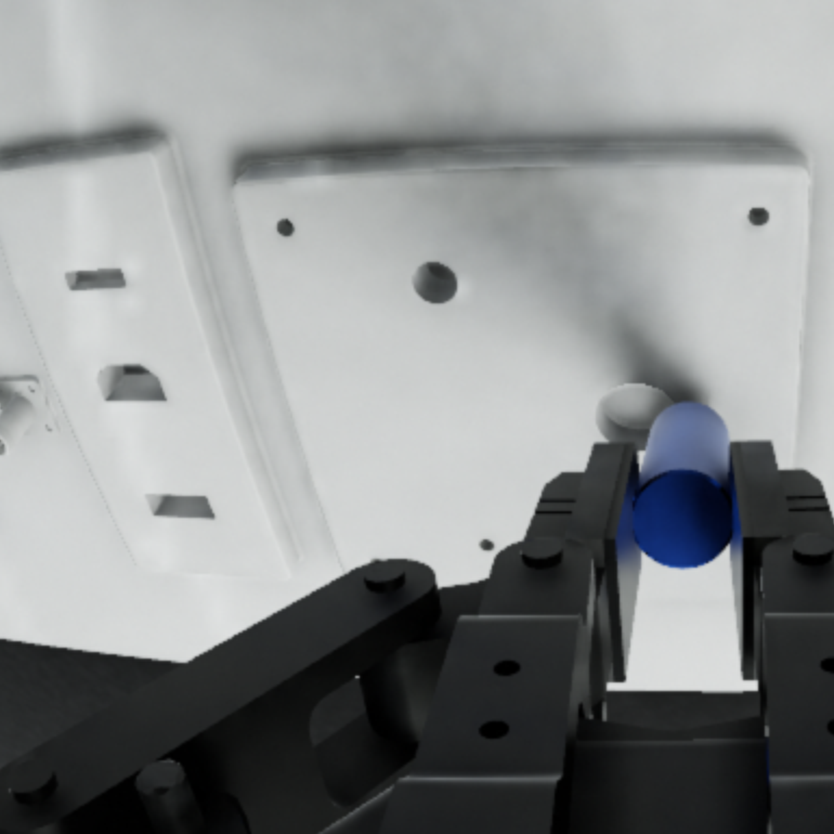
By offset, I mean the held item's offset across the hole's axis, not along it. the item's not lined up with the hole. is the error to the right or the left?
to the right
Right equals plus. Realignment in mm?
-11 mm
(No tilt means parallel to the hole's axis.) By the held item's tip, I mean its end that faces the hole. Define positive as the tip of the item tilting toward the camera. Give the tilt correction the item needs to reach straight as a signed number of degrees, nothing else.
24
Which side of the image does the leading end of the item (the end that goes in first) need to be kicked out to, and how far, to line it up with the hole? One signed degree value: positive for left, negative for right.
2°
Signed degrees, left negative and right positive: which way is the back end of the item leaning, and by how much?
-2°
